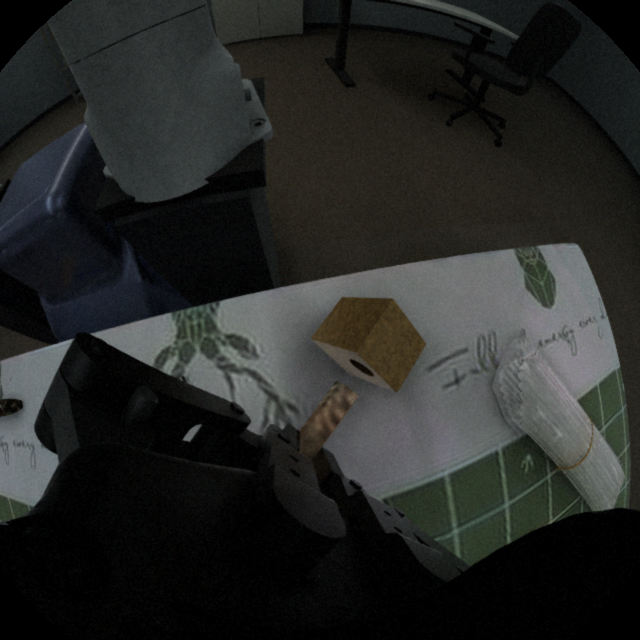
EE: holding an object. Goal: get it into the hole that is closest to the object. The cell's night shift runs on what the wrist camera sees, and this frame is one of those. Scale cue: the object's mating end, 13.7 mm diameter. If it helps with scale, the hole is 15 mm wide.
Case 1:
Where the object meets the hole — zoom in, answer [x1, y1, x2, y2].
[270, 340, 400, 470]
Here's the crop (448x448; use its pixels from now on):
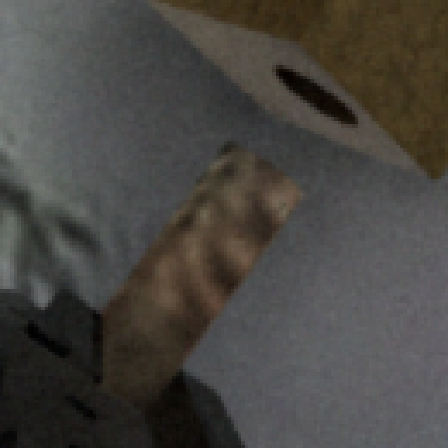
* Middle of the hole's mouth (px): (315, 96)
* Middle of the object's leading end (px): (266, 166)
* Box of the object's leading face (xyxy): [226, 138, 305, 194]
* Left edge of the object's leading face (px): (226, 139)
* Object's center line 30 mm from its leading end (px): (142, 336)
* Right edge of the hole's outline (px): (358, 125)
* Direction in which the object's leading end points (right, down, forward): [0.59, -0.77, 0.27]
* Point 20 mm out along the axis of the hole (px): (238, 207)
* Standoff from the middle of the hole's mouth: 13.2 mm
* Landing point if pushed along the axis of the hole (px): (317, 92)
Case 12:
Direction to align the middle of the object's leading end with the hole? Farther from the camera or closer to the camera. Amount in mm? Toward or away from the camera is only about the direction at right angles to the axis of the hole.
Unclear from this view: probably between 4.0 mm closer and 7.0 mm farther. I'd look again from closer, or from another side.
